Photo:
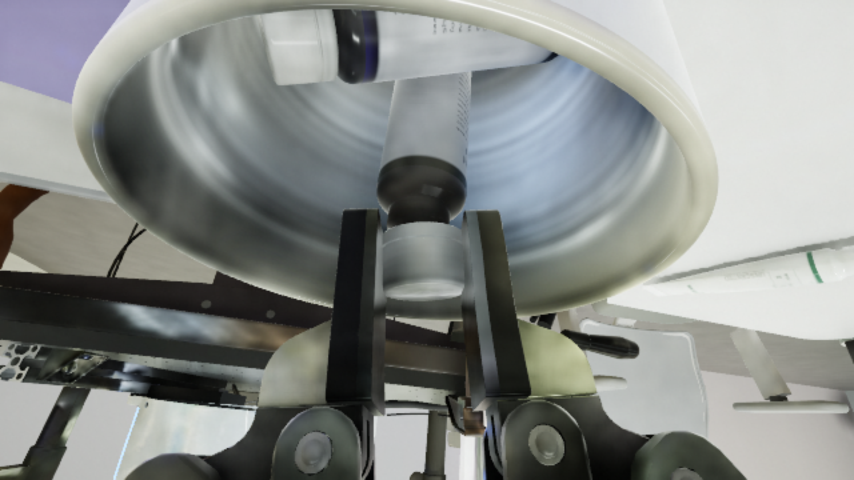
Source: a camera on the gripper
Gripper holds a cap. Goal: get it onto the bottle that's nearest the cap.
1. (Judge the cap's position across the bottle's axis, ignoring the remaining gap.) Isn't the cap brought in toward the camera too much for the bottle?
Yes

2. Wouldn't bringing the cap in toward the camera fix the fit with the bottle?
No

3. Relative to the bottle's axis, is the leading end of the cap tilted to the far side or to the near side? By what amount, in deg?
Near side, 5°

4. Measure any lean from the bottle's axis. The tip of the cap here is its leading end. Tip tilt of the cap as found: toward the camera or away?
As found, the tip is tilted 5° toward the camera.

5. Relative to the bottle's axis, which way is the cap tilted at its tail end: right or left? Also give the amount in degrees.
Right, 7°

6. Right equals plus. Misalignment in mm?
1.6 mm
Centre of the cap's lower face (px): [423, 238]
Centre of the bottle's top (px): [417, 229]
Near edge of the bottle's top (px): [419, 213]
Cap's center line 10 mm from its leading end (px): [424, 278]
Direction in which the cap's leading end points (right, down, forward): [-0.03, -0.93, 0.36]
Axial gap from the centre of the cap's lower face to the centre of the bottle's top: 3.5 mm
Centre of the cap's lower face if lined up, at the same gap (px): [416, 241]
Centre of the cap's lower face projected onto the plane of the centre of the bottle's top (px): [424, 226]
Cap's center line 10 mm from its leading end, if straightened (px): [419, 276]
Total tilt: 8°
